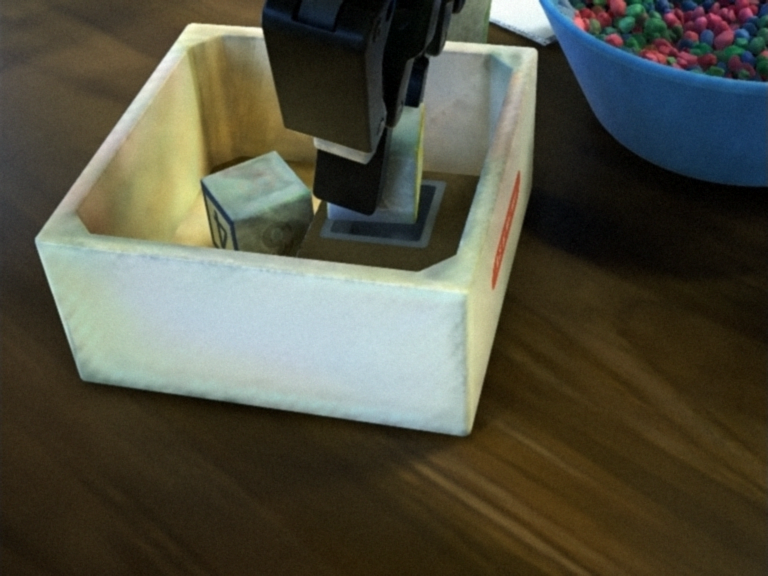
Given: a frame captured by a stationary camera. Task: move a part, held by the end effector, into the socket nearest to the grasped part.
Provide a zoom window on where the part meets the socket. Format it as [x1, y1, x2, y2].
[260, 110, 450, 300]
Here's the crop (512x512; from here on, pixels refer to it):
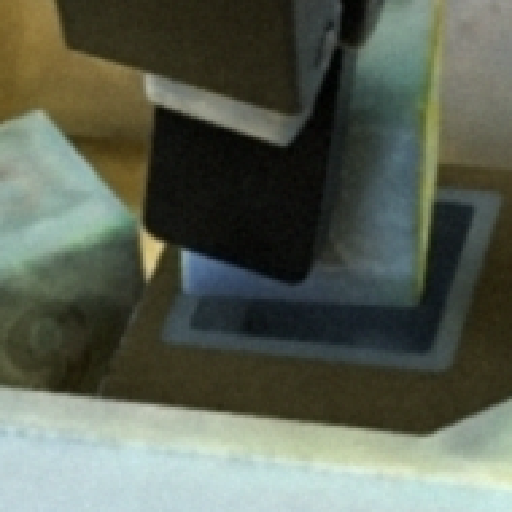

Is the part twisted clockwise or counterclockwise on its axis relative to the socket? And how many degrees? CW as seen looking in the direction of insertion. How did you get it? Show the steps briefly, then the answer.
Across its lower end, its midline runs from [195, 225] to [430, 237]
Matched to the socket, that would run from [198, 216] to [427, 247]
So it's rolled about 7° counterclockwise
So: Counterclockwise, 7 degrees

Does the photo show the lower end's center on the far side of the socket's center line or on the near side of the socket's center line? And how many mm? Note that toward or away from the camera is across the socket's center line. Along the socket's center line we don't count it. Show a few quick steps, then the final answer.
Lower end at [312, 231], socket at [334, 265]
Gap along the axis ≈ 2.3 mm
Pushed straight in, it lands at [313, 246]
Its miss has a component of 21.4 px to the far side
Scale that way ≈ 4.88 px/mm
Offset = 21.4 / 4.88 = 4.4 mm
So: Far side, 4.4 mm

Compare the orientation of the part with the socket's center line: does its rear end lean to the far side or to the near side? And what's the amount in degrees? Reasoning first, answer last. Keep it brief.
Lower end at [312, 231]
10 mm back along its center line: [311, 167]
If it were straight, that would be at [307, 167]
The difference has a component of 0.4 px to the near side
At about 4.79 px/mm, that's 0.4 / 4.79 = 0.1 mm
Its rear end leans asin(0.1 / 10) = 1° that way, so its lower end points to the far side
So: Near side, 1 degree

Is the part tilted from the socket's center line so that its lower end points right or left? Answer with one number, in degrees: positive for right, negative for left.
-2

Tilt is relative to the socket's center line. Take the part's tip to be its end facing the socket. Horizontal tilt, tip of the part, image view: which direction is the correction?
Right

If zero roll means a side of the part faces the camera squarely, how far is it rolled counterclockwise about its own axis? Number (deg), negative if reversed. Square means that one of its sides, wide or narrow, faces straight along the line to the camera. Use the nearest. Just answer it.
-7
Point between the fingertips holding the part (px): [284, 166]
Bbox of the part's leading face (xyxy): [179, 155, 439, 311]
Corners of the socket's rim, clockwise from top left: [247, 182], [478, 205], [428, 355], [185, 328]
